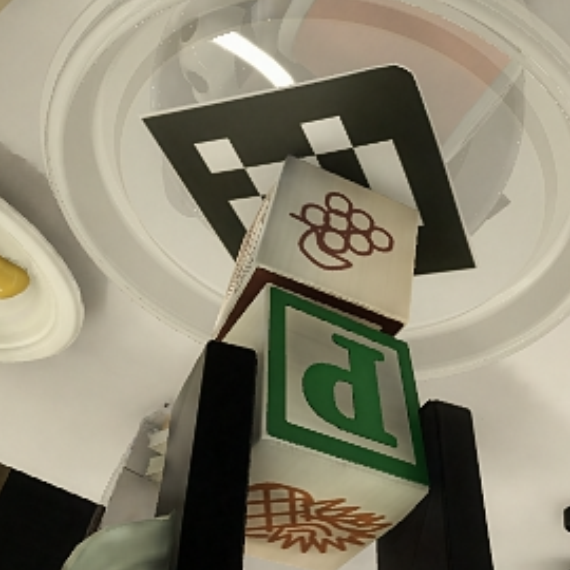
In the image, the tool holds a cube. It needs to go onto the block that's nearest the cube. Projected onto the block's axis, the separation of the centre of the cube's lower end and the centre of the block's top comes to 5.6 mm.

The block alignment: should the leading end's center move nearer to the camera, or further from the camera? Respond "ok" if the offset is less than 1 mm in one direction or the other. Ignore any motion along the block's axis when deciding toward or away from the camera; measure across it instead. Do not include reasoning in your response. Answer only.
ok
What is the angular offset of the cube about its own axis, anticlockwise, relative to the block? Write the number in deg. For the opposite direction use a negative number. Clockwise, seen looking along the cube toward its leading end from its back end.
-9.2
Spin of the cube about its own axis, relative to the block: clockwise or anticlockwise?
Clockwise
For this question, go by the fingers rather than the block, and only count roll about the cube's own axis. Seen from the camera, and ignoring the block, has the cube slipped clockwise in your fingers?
Yes
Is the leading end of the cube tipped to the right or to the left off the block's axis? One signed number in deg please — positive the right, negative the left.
-10.4
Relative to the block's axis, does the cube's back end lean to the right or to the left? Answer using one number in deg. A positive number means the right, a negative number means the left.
10.4
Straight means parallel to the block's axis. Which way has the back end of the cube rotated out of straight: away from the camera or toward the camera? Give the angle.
Toward the camera, 9.8°
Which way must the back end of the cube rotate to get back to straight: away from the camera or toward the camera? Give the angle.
Away from the camera, 9.8°
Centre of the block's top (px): (303, 336)
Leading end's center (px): (297, 362)
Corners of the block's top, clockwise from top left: (254, 262), (411, 324), (342, 395), (206, 346)
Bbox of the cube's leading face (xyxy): [187, 280, 410, 428]
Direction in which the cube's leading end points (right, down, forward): [-0.07, -0.63, 0.77]
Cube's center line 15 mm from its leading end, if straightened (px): (281, 438)
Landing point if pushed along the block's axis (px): (303, 337)
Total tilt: 14.2°
